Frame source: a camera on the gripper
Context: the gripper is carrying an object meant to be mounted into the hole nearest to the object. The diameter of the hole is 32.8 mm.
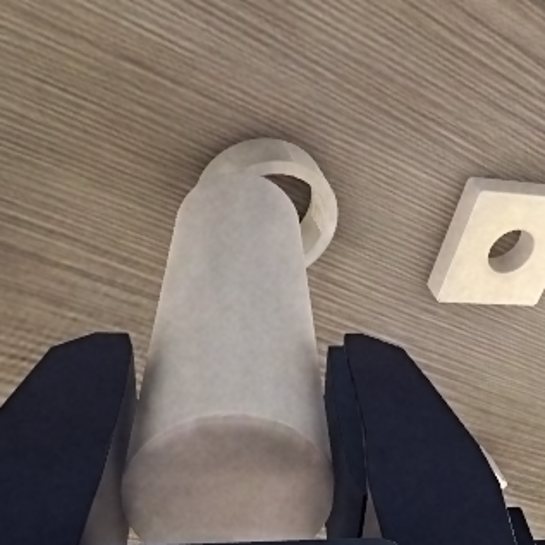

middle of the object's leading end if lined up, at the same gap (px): (299, 288)

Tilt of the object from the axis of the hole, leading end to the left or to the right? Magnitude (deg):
9° right

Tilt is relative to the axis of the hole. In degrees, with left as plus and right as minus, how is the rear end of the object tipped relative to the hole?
+9°

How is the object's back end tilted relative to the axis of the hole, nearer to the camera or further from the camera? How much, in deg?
11° nearer

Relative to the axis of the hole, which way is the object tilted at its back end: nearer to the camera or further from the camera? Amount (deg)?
11° nearer
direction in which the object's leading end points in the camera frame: [-0.10, -0.49, 0.87]
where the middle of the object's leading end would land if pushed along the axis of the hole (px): (215, 167)
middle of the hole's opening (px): (271, 225)
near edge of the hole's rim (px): (253, 179)
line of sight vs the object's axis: 24°
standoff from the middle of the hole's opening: 32.3 mm
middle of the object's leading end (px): (238, 228)

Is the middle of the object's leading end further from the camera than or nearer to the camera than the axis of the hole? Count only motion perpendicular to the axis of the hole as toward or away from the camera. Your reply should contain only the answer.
nearer
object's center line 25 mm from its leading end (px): (236, 277)
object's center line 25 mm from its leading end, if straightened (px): (261, 288)
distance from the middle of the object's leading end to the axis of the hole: 25.6 mm
